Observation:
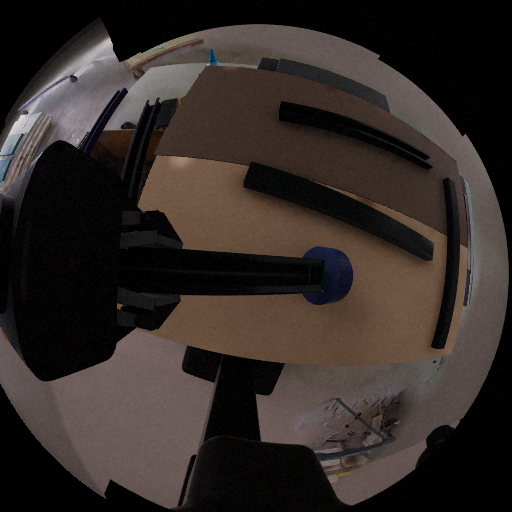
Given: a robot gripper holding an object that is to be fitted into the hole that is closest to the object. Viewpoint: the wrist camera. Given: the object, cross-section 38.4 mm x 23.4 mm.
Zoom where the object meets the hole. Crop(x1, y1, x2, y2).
crop(190, 200, 380, 390)
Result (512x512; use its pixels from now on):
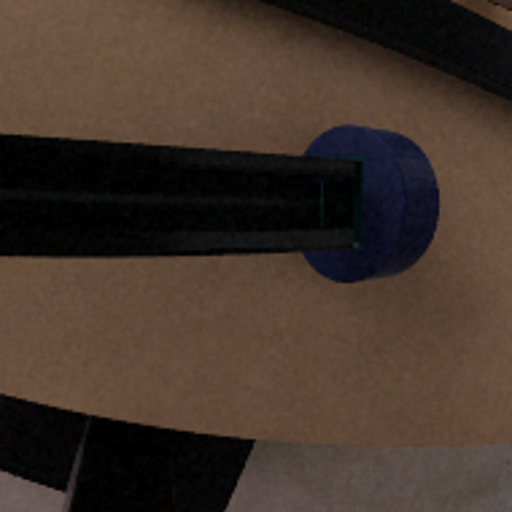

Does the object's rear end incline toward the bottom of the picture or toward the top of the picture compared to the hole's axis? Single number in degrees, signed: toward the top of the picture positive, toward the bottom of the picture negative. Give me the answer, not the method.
0

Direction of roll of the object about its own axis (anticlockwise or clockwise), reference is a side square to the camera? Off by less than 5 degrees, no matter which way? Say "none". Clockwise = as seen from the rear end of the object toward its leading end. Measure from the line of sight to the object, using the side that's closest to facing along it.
none

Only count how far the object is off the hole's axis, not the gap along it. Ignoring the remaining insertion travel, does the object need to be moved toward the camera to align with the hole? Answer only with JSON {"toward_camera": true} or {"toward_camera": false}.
{"toward_camera": false}

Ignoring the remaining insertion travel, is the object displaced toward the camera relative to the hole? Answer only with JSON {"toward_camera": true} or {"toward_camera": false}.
{"toward_camera": true}

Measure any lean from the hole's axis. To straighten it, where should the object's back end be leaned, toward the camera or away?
It should be leaned toward the camera.

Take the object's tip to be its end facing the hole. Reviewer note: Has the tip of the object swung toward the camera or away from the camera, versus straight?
The tip has swung 5° toward the camera.

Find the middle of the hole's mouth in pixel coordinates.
[341, 203]

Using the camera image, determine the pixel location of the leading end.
[336, 204]

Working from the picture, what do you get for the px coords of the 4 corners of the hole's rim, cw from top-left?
[324, 162], [362, 160], [359, 248], [321, 243]

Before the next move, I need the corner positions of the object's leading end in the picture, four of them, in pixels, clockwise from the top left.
[319, 163], [354, 159], [353, 249], [318, 246]

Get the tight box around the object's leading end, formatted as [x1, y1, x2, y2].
[318, 159, 354, 249]

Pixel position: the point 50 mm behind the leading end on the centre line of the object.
[241, 203]

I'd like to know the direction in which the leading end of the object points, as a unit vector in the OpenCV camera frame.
[0.91, 0.06, 0.42]

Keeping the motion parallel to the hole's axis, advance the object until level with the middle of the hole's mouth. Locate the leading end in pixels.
[353, 204]
